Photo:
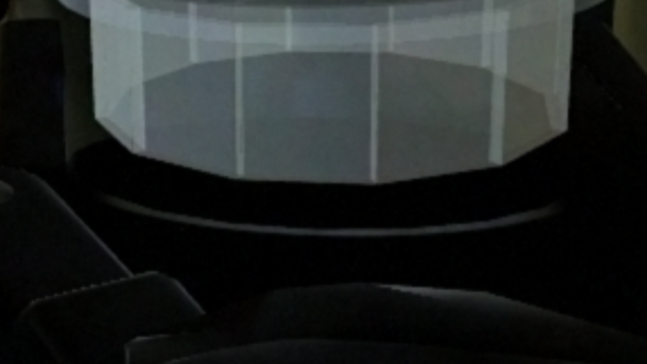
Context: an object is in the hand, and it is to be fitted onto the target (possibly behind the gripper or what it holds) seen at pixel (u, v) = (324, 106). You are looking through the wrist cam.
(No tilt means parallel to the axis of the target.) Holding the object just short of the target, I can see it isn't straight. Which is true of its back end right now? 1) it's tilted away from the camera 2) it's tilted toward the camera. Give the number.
2

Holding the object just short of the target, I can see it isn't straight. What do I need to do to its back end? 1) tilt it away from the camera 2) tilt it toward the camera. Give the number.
1

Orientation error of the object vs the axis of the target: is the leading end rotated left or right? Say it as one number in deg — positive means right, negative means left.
1

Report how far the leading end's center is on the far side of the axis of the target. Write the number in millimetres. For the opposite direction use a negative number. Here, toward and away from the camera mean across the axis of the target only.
-4

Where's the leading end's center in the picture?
(319,166)

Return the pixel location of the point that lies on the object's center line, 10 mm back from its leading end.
(318,257)

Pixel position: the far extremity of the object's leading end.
(319,116)

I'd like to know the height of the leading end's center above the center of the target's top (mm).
5

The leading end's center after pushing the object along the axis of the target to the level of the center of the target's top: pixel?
(319,117)

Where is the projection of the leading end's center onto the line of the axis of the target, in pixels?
(324,153)
